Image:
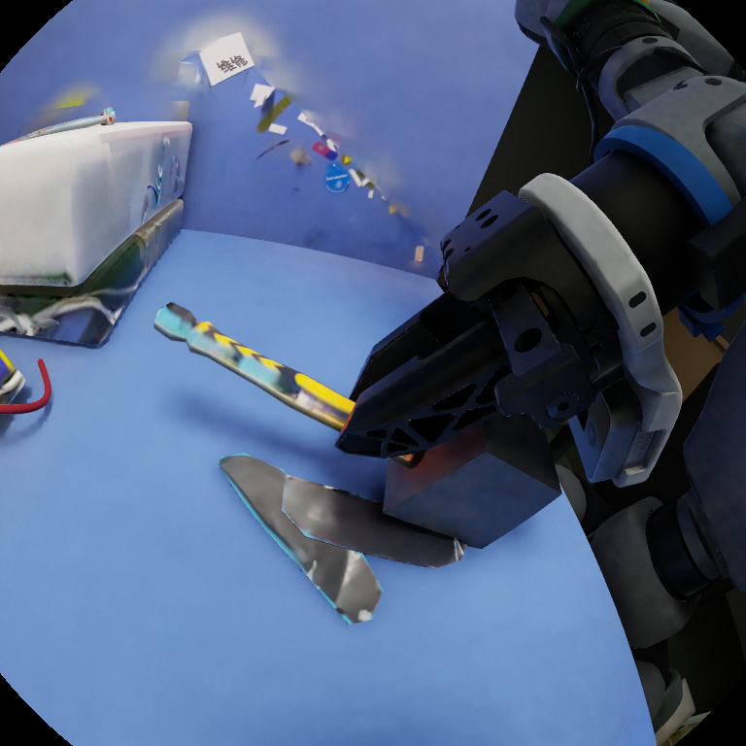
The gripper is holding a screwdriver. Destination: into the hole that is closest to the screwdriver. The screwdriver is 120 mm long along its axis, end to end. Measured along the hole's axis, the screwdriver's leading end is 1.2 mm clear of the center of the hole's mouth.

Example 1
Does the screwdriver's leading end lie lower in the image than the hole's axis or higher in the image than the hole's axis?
lower

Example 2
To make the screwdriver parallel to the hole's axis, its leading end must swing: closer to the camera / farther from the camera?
farther

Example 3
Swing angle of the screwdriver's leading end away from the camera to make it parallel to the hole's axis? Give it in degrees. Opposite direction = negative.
2

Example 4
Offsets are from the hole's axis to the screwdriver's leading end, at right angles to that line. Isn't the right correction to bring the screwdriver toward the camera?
Yes

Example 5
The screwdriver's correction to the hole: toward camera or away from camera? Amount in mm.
Toward camera, 1.9 mm.

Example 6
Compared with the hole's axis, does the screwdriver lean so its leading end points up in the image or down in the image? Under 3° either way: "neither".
neither

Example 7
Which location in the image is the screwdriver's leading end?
(409, 448)

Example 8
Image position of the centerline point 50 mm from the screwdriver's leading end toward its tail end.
(306, 395)

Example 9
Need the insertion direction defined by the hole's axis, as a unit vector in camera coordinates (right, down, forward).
[0.82, 0.49, 0.29]

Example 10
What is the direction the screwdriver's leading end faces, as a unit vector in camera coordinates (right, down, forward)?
[0.84, 0.48, 0.26]

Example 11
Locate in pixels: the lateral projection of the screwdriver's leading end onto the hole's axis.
(413, 445)

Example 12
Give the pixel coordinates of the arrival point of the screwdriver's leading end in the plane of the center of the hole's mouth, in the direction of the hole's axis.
(411, 449)

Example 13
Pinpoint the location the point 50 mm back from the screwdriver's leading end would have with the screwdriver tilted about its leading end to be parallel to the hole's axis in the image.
(307, 394)
